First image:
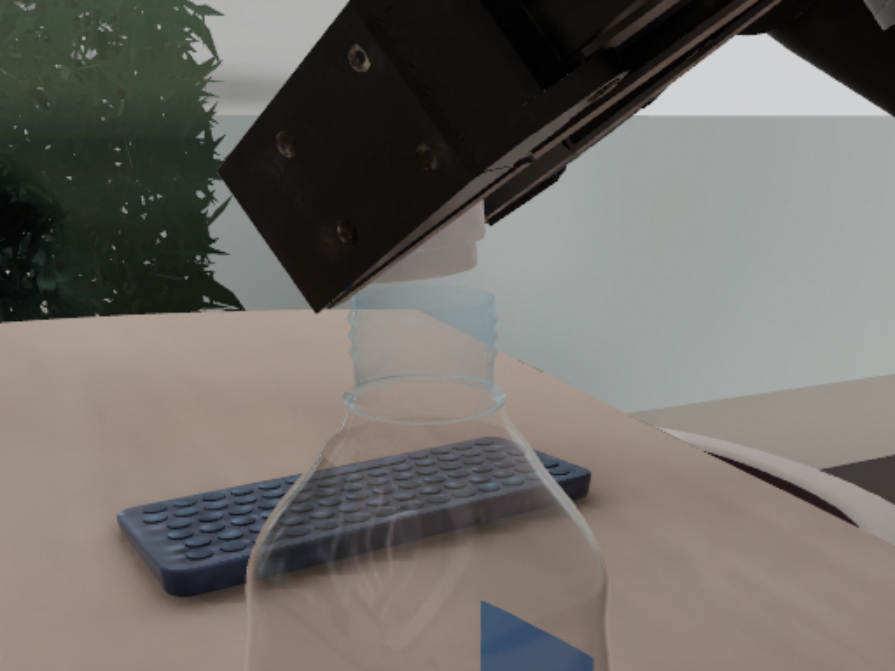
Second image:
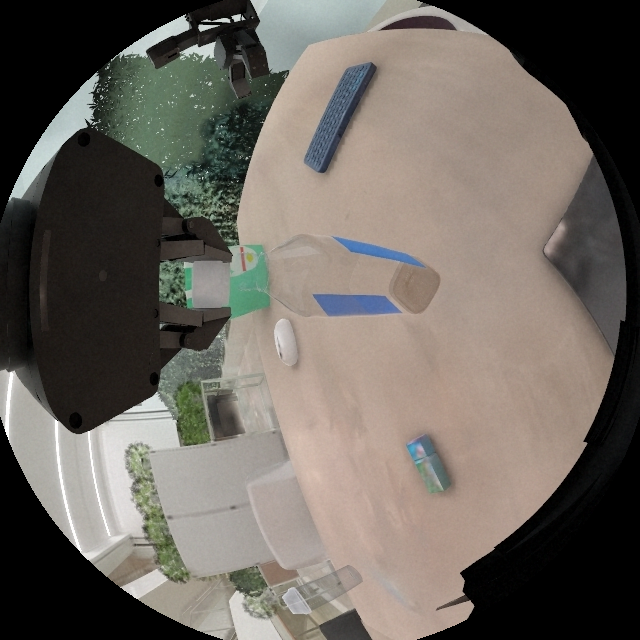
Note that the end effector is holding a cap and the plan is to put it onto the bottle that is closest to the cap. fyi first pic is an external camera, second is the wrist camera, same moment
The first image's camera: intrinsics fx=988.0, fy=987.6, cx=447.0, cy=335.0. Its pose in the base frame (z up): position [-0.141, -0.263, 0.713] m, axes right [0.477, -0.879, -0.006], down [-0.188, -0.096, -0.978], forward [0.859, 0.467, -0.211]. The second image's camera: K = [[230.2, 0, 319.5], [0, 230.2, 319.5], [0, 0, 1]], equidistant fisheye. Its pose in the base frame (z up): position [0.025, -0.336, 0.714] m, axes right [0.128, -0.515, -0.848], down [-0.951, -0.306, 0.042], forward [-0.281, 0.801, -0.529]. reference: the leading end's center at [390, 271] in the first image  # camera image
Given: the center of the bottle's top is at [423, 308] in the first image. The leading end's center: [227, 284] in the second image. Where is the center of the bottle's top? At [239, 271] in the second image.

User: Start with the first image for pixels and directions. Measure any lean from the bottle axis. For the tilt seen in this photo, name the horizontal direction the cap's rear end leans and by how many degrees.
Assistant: Left, 3°

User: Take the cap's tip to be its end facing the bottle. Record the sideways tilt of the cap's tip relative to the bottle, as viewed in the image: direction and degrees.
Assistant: Right, 3°

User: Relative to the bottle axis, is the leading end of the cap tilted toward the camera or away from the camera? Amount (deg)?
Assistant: 1° toward

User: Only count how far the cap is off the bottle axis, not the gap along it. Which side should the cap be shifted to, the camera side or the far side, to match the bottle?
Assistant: The far side, 7 mm.

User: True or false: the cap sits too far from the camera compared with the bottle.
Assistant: False
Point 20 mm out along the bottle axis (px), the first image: [422, 194]
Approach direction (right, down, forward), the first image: [0.01, 0.98, 0.21]
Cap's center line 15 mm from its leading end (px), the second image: [206, 284]
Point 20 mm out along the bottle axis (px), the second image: [211, 270]
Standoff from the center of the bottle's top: 8 mm
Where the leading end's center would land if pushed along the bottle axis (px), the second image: [238, 284]
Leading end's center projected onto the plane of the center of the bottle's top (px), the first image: [391, 317]

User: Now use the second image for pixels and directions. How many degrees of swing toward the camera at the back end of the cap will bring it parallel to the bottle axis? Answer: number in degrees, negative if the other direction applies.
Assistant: 4

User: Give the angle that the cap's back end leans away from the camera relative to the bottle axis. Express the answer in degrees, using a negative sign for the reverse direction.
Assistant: 4
